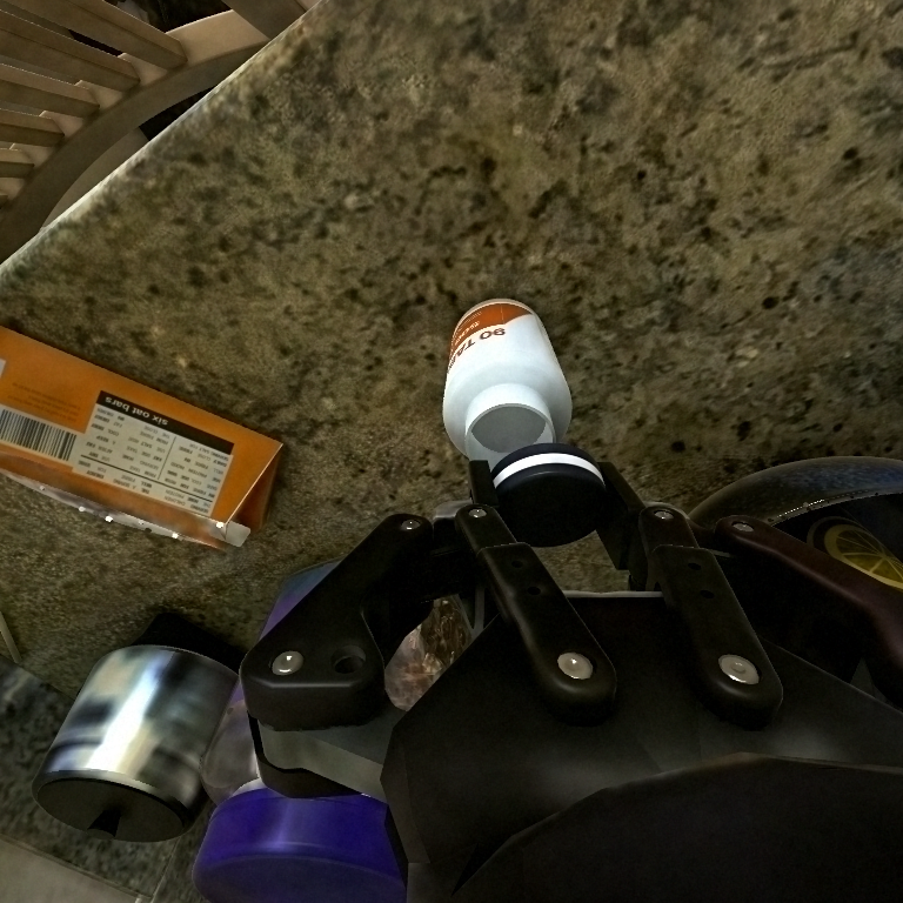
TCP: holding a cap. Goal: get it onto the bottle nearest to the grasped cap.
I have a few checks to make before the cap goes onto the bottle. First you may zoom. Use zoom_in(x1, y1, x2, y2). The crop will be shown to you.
zoom_in(430, 340, 650, 560)
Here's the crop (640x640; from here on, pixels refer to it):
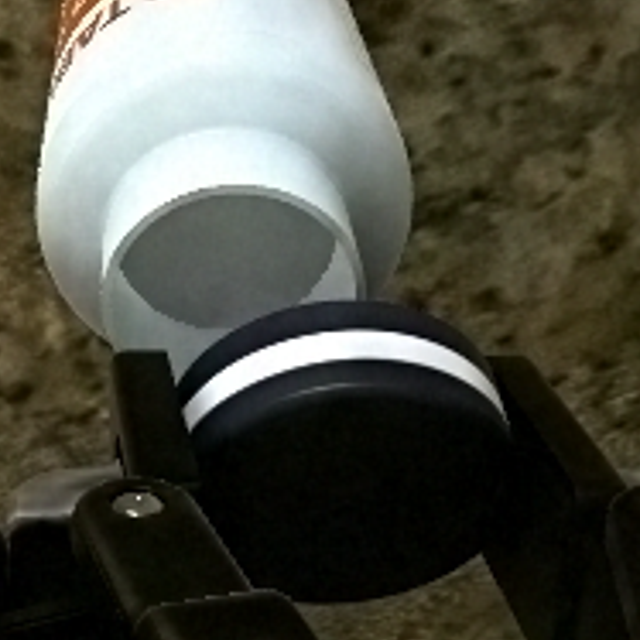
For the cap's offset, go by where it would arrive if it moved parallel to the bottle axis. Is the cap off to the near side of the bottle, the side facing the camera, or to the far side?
far
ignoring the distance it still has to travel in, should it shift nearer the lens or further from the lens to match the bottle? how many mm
nearer the lens, 15.6 mm
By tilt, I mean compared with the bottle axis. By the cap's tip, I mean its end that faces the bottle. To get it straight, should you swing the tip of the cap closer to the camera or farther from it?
farther
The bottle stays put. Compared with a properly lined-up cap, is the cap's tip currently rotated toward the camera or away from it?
The tip is rotated 12° toward the camera.
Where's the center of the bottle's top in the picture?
[232, 302]
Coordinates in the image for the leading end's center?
[328, 416]
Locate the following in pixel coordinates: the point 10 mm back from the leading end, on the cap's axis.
[340, 479]
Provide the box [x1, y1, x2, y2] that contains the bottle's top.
[102, 185, 365, 409]
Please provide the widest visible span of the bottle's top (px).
263 px
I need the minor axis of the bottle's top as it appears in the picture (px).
221 px
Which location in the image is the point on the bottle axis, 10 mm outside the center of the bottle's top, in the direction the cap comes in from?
[237, 348]
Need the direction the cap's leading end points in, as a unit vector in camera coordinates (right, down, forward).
[0.00, -0.69, 0.72]
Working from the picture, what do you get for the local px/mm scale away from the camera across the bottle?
7.1
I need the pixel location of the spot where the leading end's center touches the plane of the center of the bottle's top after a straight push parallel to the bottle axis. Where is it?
[324, 396]
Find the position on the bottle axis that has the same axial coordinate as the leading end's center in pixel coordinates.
[234, 321]
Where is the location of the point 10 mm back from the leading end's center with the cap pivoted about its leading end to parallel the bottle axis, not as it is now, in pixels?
[338, 466]
